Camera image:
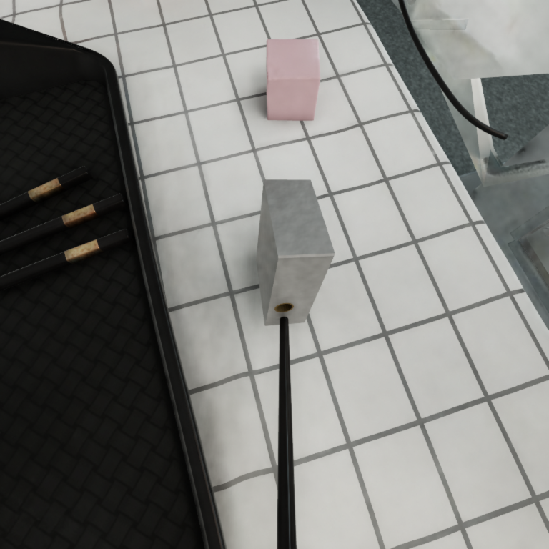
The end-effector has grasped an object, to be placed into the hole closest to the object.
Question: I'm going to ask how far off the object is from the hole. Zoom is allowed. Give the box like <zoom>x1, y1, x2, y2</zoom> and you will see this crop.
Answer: <zoom>230, 290, 330, 390</zoom>
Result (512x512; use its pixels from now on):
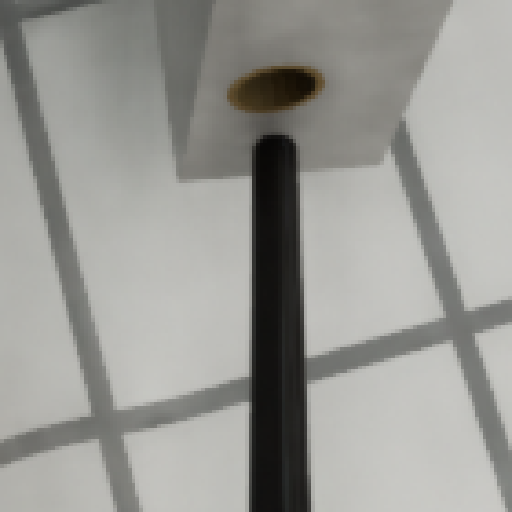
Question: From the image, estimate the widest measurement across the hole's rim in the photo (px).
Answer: 82 px
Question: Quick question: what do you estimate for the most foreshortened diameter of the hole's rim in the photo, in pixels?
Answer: 38 px
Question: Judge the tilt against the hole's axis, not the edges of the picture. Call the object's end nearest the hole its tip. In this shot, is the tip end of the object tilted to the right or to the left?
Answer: It's tilted to the right.
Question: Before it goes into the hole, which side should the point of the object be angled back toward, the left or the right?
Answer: It should be angled back toward the left.
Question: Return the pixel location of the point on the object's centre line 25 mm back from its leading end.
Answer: x=278, y=417
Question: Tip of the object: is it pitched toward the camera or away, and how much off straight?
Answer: Away, 5°
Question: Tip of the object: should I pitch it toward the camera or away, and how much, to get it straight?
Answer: Toward, 5°
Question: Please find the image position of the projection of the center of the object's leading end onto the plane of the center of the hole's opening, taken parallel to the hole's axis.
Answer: x=274, y=137
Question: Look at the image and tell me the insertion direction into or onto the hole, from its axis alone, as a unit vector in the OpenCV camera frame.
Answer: [-0.14, -0.82, 0.56]
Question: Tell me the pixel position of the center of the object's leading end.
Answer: x=275, y=141
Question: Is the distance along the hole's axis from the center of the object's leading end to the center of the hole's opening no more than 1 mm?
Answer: yes
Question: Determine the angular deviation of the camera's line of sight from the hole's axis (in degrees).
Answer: 63°
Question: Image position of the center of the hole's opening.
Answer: x=275, y=89
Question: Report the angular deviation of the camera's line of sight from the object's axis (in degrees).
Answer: 60°
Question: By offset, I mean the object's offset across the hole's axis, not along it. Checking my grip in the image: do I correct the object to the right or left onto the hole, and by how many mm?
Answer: Right, 1 mm
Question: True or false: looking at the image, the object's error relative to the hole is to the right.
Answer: False
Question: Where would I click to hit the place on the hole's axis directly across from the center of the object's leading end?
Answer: x=276, y=93
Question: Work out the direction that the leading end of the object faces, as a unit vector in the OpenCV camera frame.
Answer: [0.01, -0.79, 0.62]
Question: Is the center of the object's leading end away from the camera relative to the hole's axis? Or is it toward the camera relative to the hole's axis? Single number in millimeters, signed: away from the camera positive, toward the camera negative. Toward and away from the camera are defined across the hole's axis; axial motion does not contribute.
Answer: +9
